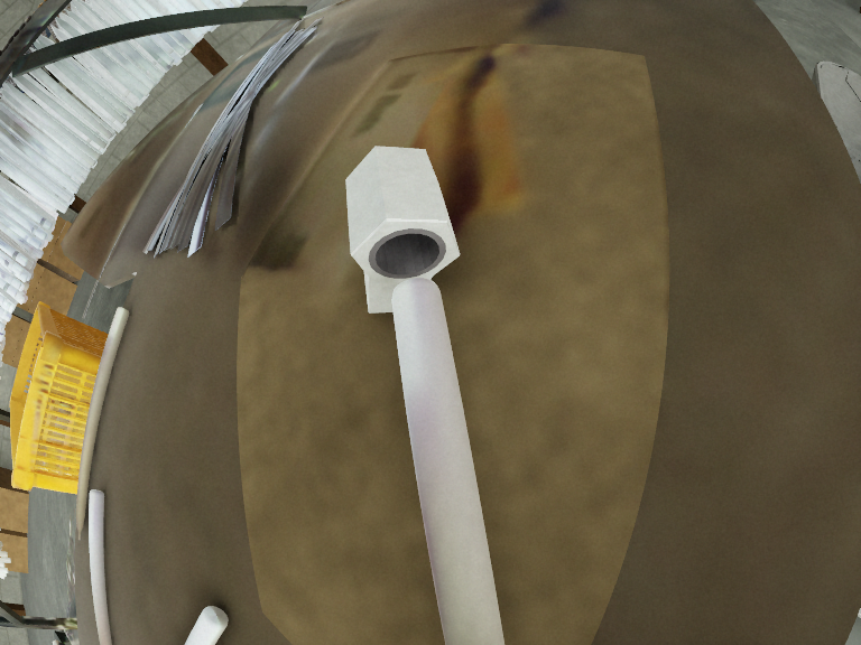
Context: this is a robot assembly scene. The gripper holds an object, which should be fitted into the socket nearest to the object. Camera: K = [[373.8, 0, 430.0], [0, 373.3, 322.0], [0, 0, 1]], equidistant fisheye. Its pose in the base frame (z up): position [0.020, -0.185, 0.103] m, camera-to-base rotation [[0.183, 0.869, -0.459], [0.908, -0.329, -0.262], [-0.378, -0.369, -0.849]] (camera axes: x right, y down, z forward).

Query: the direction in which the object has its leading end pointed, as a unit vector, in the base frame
[-1.00, 0.01, -0.05]
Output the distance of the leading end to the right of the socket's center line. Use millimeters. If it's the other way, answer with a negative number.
0.2
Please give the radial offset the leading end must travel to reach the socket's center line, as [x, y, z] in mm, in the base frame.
[0.0, -0.4, -0.5]
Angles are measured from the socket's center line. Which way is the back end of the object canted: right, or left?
It's canted left.
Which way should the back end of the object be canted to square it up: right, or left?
It should be canted right.
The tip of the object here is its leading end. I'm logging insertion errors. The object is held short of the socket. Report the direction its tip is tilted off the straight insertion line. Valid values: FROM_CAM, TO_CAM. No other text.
FROM_CAM
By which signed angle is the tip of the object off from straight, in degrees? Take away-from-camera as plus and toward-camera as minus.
+2.3°
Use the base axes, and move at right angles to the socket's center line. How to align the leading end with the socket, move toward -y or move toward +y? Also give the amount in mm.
-y, 0.4 mm
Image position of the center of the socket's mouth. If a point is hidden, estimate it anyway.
[407, 255]
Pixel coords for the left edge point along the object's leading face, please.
[391, 293]
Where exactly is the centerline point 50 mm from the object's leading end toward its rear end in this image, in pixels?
[450, 503]
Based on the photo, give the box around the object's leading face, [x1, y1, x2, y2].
[392, 274, 437, 302]
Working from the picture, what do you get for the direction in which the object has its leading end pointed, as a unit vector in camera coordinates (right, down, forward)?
[-0.15, -0.86, 0.50]
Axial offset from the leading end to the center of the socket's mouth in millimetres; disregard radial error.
11.1 mm
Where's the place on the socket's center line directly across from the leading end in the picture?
[414, 290]
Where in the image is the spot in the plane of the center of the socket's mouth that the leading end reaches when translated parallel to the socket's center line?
[408, 253]
